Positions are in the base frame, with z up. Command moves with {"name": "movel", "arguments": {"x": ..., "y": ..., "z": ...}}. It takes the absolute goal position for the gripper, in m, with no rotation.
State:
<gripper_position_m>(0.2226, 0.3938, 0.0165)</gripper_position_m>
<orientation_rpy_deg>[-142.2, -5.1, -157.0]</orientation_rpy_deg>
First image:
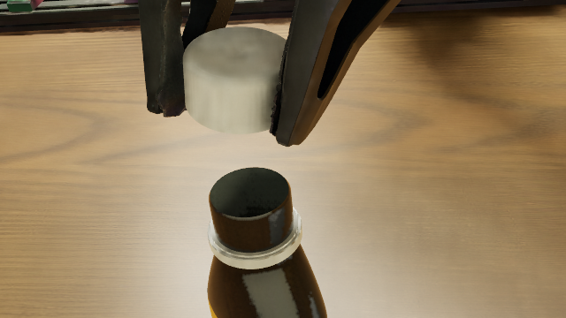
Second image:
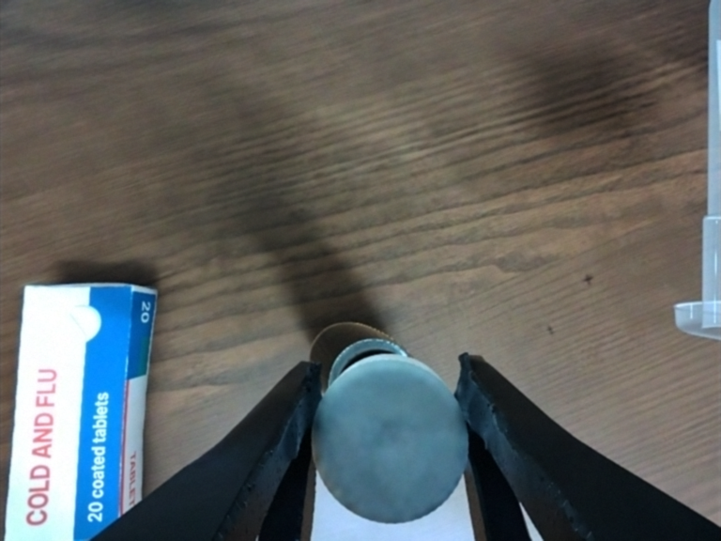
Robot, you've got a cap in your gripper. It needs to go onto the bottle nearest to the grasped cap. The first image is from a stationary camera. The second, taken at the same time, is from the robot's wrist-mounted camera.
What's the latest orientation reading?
[-142.2, -5.1, -157.0]
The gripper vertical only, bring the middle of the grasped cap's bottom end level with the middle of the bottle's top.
{"name": "movel", "arguments": {"x": 0.2226, "y": 0.3938, "z": -0.0139}}
